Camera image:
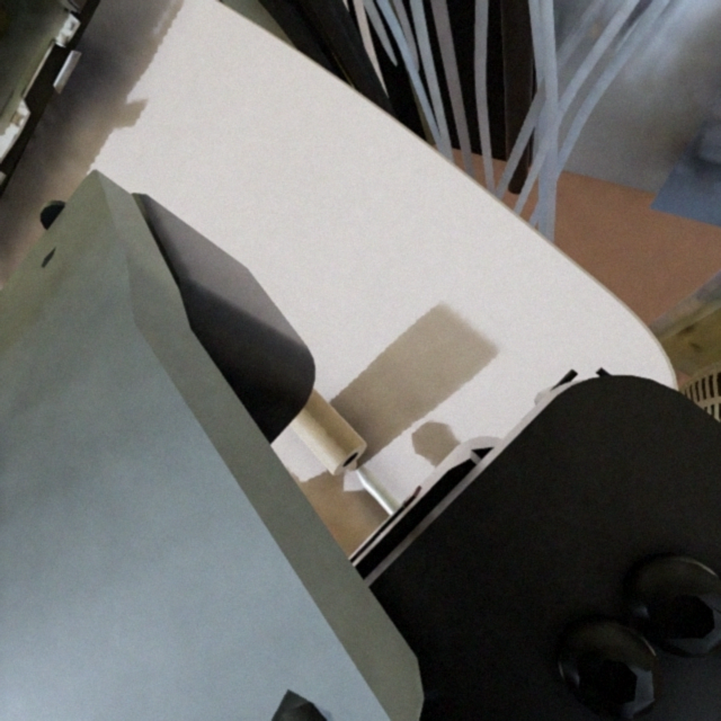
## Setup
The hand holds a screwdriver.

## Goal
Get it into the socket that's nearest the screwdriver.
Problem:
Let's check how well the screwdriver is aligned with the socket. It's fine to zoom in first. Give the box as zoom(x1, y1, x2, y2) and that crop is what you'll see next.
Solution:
zoom(310, 410, 430, 530)
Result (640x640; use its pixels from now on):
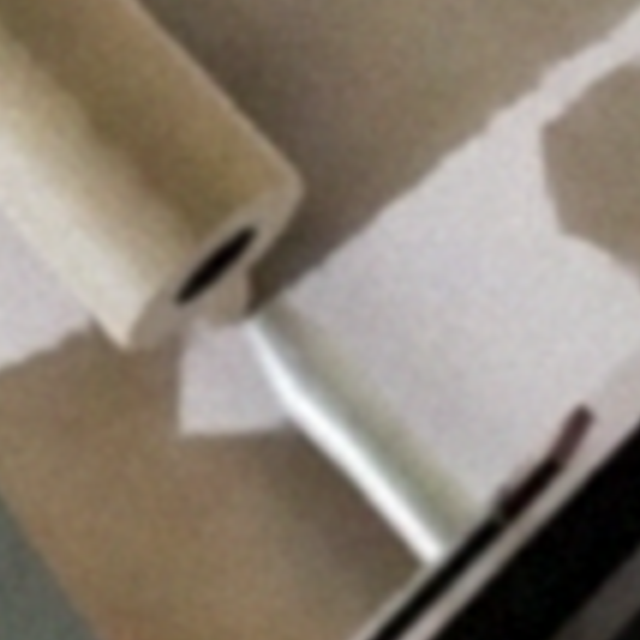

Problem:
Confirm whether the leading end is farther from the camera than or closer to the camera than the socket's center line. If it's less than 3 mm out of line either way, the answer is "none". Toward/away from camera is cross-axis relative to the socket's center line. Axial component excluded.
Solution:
farther

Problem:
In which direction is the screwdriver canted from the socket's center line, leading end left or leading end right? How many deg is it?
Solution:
0.6 degrees right

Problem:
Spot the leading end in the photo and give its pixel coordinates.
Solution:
[261, 314]

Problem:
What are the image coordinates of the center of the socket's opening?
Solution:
[216, 266]

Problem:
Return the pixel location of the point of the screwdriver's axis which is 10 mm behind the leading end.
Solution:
[372, 442]

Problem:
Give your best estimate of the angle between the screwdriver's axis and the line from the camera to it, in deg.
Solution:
79.2

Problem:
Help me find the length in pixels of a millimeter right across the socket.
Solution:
17.4

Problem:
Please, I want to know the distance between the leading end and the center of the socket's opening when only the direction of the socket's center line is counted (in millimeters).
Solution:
2.5

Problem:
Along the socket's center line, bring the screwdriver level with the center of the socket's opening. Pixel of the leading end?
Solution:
[233, 284]

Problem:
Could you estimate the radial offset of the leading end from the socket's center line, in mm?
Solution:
7.2
